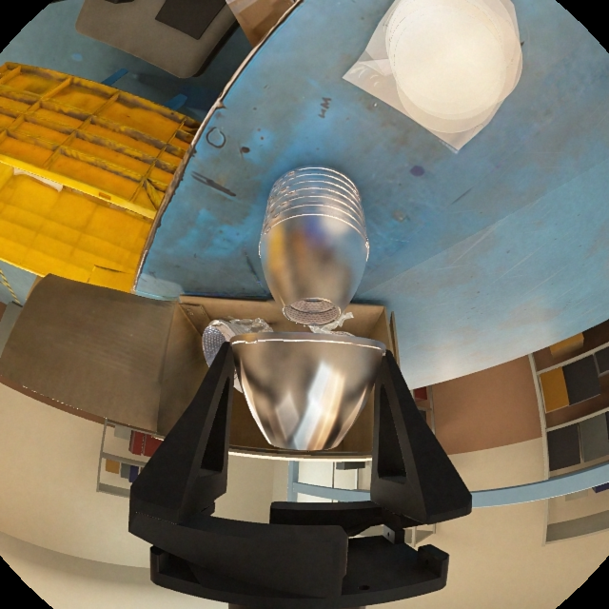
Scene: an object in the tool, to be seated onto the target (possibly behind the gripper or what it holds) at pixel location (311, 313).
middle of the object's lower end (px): (307, 346)
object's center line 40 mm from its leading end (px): (303, 432)
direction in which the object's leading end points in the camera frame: [0.05, -0.96, 0.28]
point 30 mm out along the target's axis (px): (310, 365)
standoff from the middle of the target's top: 25.7 mm
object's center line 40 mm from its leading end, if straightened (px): (303, 433)
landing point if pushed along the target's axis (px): (309, 299)

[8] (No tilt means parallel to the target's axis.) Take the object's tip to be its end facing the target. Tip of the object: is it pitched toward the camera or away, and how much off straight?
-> Toward, 14°

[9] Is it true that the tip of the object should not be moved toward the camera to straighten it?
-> Yes

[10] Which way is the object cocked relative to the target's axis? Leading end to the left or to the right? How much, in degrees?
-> 0°

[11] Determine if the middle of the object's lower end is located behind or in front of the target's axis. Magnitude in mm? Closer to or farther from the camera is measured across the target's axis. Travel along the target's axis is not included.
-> in front, 15.0 mm

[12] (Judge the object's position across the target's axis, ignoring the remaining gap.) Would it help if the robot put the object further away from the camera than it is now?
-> Yes
